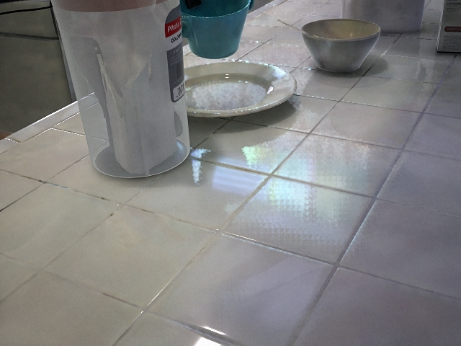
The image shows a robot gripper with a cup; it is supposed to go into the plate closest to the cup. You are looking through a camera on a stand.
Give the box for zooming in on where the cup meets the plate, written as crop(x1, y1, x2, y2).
crop(90, 0, 330, 240)
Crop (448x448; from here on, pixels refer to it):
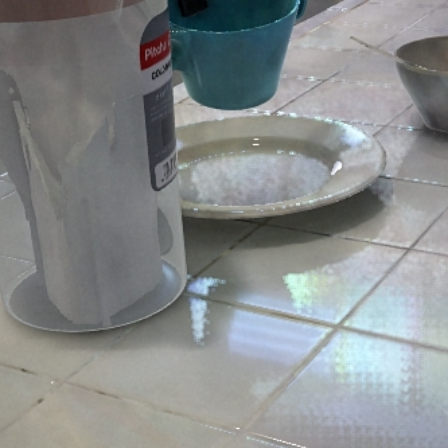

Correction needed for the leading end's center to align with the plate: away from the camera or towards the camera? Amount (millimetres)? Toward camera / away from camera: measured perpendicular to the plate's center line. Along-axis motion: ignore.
Unclear from this view: probably between 2.0 mm towards and 10.0 mm away. I'd look again from closer, or from another side.

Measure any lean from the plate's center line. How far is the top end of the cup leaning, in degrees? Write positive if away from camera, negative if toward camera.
-10°

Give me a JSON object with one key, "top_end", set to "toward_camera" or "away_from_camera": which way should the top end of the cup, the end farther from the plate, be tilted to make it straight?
{"top_end": "away_from_camera"}

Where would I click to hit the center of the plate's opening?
[247, 157]

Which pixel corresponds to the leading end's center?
[233, 89]

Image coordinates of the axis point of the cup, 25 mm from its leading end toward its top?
[232, 57]

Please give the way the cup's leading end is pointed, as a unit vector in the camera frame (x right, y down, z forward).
[0.02, 0.78, 0.63]

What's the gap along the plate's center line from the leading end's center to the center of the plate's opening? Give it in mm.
55.1 mm

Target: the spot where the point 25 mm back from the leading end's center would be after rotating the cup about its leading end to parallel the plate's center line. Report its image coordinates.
[230, 55]

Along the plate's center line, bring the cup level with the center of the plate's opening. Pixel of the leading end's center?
[238, 162]
